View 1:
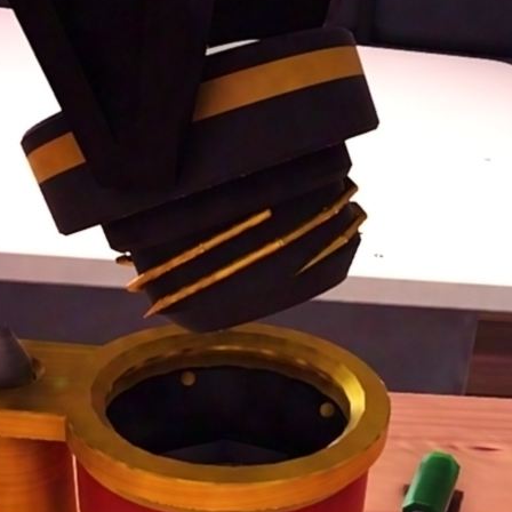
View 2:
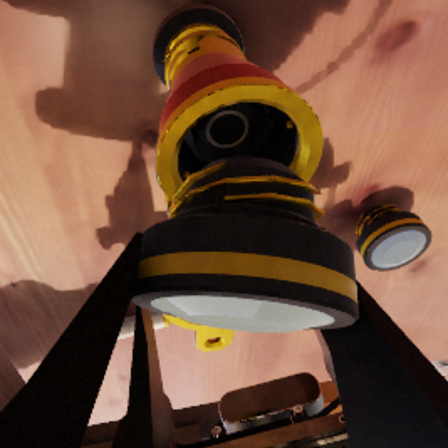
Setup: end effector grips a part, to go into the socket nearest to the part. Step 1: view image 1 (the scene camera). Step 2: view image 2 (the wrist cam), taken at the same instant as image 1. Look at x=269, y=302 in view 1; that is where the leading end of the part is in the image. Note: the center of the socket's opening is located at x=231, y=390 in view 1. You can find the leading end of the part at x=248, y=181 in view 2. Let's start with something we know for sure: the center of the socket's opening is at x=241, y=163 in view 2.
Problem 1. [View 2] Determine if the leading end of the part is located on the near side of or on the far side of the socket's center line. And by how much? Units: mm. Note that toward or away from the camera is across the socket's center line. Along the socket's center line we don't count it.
Near side, 6.0 mm
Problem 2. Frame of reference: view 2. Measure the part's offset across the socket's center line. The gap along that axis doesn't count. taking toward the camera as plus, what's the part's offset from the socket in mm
+6.0 mm
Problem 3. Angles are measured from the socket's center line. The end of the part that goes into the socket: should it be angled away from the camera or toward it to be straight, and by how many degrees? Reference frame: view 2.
Away from the camera, 17.8°
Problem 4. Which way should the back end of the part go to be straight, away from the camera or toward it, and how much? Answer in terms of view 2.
Toward the camera, 17.8 degrees.
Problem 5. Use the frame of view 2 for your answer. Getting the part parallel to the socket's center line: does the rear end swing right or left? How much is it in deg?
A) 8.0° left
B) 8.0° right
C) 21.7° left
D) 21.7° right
D
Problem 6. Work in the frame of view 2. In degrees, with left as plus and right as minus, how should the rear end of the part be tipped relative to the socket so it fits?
-21.7°
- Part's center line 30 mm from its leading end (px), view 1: x=200, y=118
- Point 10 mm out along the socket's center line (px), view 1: x=232, y=336
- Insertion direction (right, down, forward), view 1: [-0.11, 0.86, 0.49]
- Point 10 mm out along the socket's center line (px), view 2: x=249, y=183
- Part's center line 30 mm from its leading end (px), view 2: x=241, y=292
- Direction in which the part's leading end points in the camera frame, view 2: [0.10, -0.88, 0.46]
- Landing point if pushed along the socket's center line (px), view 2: x=235, y=149
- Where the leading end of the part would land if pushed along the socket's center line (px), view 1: x=264, y=385
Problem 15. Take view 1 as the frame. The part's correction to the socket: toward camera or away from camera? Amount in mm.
Toward camera, 2.2 mm.
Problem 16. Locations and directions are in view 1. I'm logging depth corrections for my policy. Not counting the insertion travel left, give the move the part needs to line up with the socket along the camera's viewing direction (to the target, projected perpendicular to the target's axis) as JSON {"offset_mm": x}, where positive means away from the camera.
{"offset_mm": -2.2}
